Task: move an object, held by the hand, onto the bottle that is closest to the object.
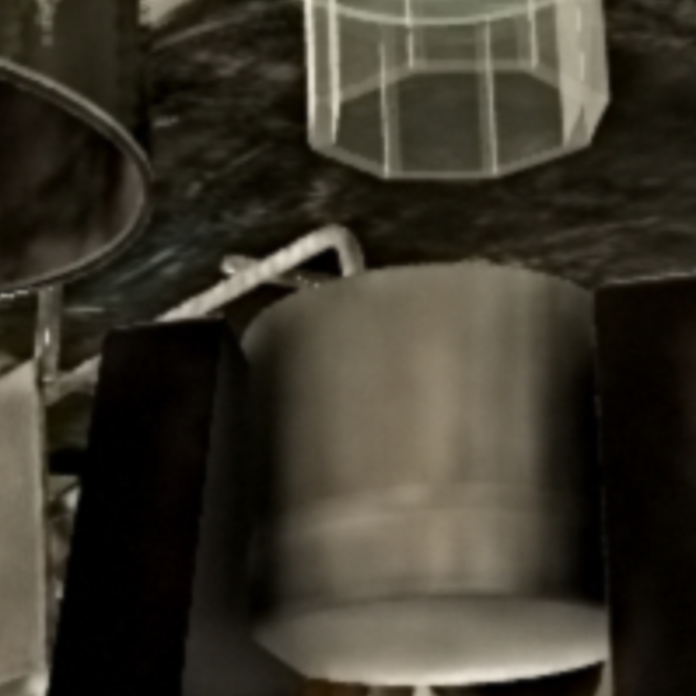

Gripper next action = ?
Swing the object's back end 5 deg away from the camera, pivoting on its leading end. Move the object 2.0 mm right and 6.2 mm towards the camera. Then push it straight on.
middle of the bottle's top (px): (455, 125)
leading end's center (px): (431, 341)
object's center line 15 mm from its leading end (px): (442, 580)
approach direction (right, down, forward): [-0.03, -0.97, 0.25]
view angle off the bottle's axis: 66 deg
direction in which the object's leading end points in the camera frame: [-0.03, -0.94, 0.34]
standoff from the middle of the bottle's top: 11.3 mm
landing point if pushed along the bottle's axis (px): (424, 168)
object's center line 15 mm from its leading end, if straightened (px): (442, 585)
